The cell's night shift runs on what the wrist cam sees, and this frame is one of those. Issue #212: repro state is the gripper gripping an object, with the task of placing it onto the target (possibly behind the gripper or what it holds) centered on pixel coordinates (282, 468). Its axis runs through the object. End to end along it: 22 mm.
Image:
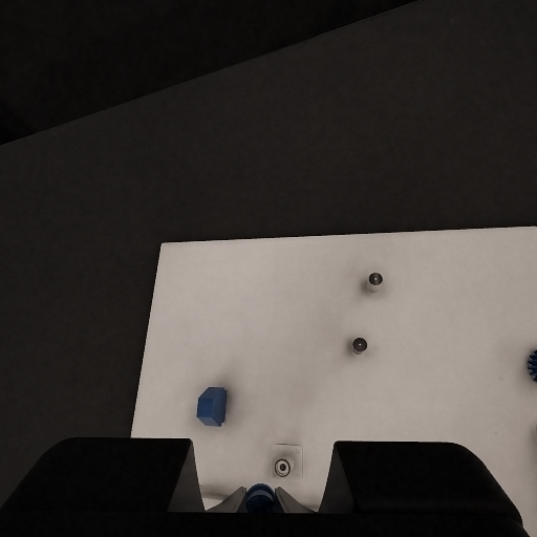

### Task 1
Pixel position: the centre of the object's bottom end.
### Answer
(260, 502)
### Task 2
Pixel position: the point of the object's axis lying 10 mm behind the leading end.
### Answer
(260, 510)
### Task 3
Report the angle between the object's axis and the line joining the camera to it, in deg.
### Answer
15
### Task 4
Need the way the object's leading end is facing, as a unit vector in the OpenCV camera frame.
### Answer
[-0.01, 0.34, 0.94]
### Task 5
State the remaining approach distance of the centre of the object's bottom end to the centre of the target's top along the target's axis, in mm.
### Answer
Can't tell exactly from nearly end-on: about 27 to 49 mm. A look from the side would help.
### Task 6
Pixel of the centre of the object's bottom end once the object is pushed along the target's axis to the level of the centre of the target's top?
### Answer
(273, 484)
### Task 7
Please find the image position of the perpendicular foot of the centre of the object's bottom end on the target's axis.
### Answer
(270, 483)
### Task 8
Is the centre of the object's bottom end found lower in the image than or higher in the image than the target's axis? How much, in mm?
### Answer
7 mm lower
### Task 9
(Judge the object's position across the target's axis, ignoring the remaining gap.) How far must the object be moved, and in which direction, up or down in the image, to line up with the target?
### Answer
7 mm up
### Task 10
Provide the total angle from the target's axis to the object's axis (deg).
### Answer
12
